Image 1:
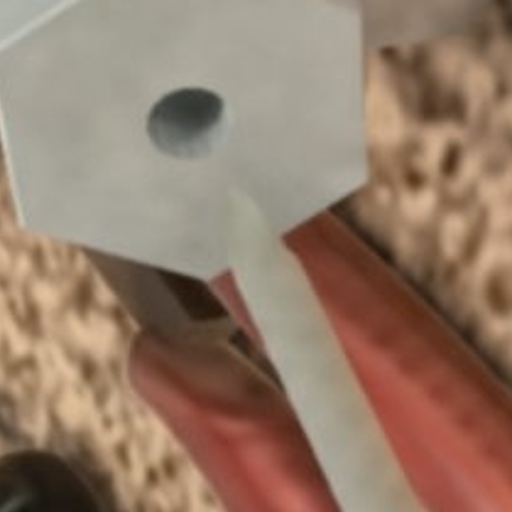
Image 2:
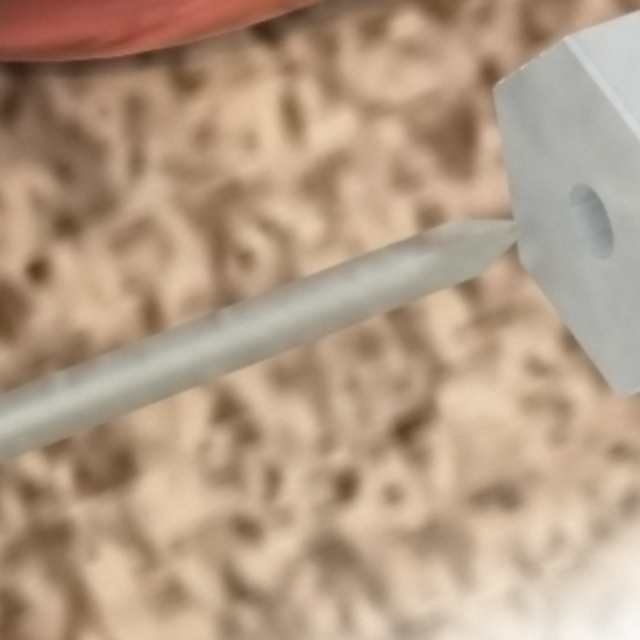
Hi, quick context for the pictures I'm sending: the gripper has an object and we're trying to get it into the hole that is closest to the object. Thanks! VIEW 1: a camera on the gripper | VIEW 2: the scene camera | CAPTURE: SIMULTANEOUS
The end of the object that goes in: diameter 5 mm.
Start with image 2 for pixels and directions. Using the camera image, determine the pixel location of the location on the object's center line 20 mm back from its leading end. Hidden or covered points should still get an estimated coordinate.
[293, 315]
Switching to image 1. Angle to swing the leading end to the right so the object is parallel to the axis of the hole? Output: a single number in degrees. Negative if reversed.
6
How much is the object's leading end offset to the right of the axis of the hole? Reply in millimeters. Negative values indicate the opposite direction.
1.3
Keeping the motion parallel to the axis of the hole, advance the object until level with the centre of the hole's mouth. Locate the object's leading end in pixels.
[217, 154]
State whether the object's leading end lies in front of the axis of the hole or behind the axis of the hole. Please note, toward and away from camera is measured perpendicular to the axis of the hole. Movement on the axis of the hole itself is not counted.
behind
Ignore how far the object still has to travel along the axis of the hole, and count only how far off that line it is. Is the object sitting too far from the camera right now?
Yes
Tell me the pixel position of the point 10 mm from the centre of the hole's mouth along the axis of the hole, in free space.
[214, 202]
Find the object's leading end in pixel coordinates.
[228, 190]
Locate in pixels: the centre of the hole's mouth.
[190, 124]
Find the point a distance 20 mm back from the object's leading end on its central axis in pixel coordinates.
[311, 363]
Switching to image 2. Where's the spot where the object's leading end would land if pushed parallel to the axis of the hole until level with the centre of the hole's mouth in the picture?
[568, 208]
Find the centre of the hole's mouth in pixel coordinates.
[591, 221]
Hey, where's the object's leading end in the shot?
[518, 227]
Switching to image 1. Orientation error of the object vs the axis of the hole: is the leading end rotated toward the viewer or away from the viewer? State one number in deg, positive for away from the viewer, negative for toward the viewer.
-4
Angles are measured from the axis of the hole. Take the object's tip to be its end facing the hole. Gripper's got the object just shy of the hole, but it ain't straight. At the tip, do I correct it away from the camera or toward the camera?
Away
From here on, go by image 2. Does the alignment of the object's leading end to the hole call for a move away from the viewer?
no
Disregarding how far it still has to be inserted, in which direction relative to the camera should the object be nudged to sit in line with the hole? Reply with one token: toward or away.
toward
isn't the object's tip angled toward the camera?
yes
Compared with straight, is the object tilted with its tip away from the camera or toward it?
It's tilted with its tip toward the camera.
